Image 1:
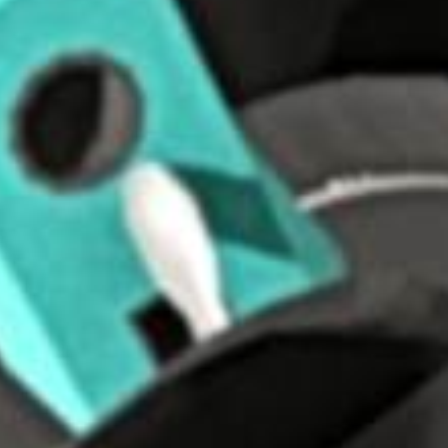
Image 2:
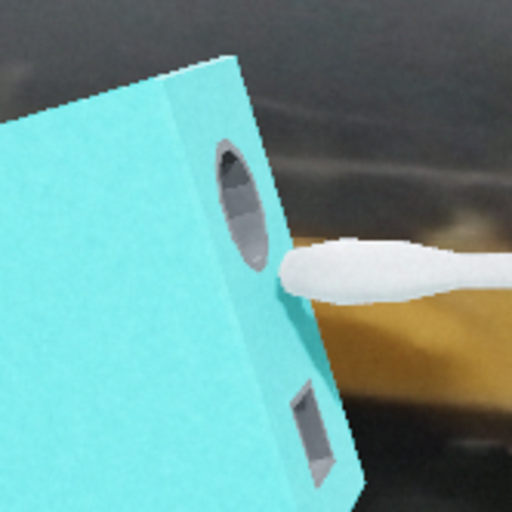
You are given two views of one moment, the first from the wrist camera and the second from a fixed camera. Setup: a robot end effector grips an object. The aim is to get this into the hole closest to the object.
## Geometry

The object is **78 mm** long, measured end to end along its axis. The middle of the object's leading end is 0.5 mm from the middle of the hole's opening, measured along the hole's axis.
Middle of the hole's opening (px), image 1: (77, 123)
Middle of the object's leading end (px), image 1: (142, 174)
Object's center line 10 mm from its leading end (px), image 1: (179, 255)
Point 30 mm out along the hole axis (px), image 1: (281, 255)
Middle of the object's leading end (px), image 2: (278, 272)
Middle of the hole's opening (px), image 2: (242, 205)
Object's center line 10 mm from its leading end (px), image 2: (392, 271)
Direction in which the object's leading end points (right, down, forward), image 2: [-0.87, -0.01, 0.48]
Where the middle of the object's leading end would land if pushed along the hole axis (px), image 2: (273, 274)
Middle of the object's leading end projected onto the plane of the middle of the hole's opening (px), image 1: (139, 172)

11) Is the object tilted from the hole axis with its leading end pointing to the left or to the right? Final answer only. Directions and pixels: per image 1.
Right

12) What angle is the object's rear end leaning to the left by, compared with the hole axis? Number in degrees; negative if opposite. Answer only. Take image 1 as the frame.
9.7

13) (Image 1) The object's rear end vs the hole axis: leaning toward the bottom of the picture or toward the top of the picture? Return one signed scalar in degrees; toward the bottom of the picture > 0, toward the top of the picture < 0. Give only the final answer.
16.0

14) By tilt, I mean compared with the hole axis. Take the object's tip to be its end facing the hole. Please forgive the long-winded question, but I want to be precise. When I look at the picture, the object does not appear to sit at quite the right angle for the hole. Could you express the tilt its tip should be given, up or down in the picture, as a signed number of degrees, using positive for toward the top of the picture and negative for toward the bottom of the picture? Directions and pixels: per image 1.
-16.0°

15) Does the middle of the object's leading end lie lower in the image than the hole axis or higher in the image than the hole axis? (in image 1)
Lower

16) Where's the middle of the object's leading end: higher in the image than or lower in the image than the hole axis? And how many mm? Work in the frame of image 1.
4.4 mm lower

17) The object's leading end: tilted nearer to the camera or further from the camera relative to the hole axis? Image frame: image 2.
Further

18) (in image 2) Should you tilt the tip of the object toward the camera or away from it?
toward
